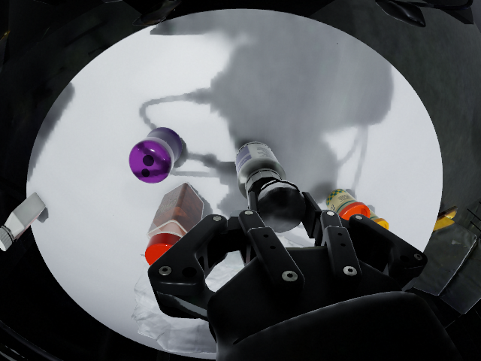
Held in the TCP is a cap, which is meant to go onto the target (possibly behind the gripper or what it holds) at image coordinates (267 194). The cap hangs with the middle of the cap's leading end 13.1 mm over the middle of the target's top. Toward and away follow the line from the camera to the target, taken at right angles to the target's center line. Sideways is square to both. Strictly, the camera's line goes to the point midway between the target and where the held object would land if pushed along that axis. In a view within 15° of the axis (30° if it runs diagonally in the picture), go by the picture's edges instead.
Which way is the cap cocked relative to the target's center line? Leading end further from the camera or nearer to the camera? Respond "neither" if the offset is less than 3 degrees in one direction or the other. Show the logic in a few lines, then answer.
If it were straight, the cap would be seen about 36° from end-on
It's seen about 25° from end-on
Its rear end leans 36 - 25 = 11° nearer to the camera, so its leading end points further from the camera
Answer: Further

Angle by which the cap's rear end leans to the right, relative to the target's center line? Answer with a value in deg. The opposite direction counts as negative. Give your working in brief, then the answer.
Leading end at (278, 203)
10 mm back along its center line: (280, 208)
If it were straight, that would be at (281, 210)
The difference has a component of 0.0 px to the right
At about 1.3 px/mm, that's 0.0 / 1.3 = 0.0 mm
Its rear end leans asin(0.0 / 10) = 0° that way
Answer: 0
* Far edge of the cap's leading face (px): (286, 223)
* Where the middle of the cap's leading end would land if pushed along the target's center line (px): (275, 194)
